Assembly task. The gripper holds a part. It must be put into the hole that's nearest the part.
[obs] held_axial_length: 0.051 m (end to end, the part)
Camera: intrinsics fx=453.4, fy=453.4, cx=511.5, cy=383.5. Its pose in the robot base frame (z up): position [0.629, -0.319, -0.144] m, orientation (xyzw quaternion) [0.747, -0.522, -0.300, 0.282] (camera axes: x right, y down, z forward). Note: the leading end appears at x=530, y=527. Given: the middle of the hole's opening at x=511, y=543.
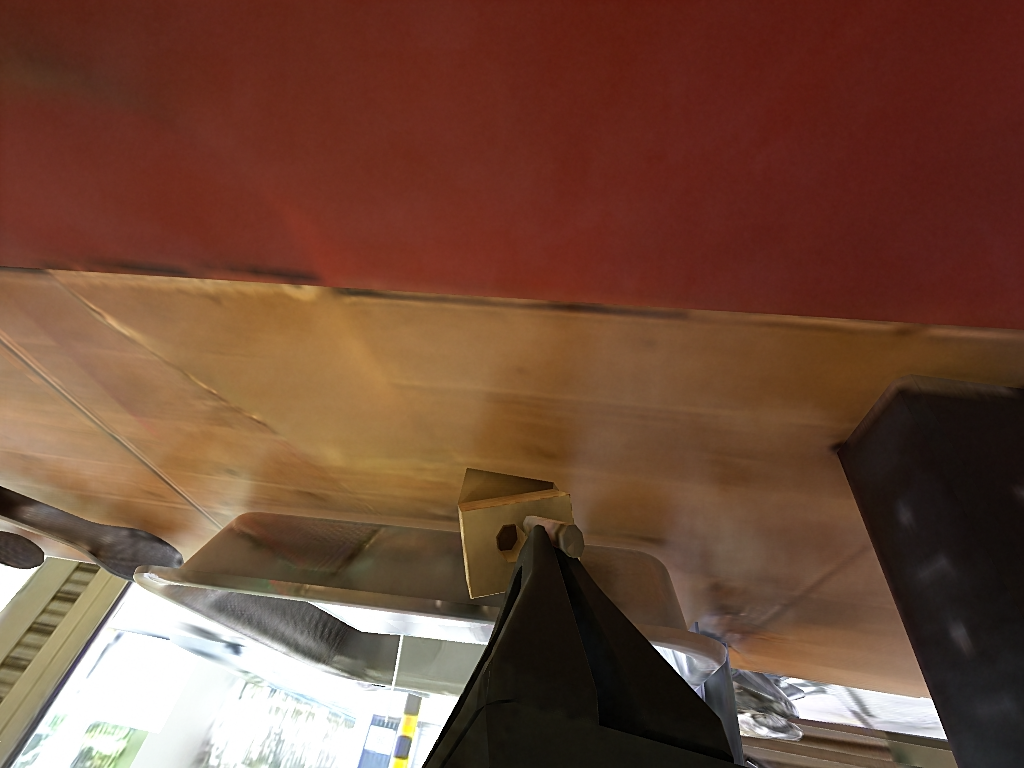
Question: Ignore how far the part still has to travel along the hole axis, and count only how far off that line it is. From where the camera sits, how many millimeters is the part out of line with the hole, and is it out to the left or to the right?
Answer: 7 mm, to the right
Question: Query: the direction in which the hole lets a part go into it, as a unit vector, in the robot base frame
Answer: [-0.86, 0.00, -0.51]
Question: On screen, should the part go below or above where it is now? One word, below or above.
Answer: below
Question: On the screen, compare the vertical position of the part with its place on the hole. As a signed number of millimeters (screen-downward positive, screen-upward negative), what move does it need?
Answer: +7 mm
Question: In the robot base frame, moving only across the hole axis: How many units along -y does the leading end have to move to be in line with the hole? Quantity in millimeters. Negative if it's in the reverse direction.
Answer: -5
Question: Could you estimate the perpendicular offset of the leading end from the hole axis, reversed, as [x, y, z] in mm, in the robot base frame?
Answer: [-4.2, 4.6, 7.2]
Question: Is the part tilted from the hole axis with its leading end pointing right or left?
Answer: Left
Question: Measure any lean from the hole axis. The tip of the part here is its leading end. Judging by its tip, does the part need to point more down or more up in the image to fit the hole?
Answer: up
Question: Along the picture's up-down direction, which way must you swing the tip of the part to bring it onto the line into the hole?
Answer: Upward
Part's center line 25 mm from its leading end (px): x=549, y=533
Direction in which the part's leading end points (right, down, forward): [-0.22, 0.22, 0.95]
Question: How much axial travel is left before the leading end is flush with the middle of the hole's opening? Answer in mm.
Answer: Hard to tell from nearly end-on: roughly 0 to 11 mm. A look from the side would settle it.
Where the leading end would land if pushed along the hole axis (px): x=528, y=525
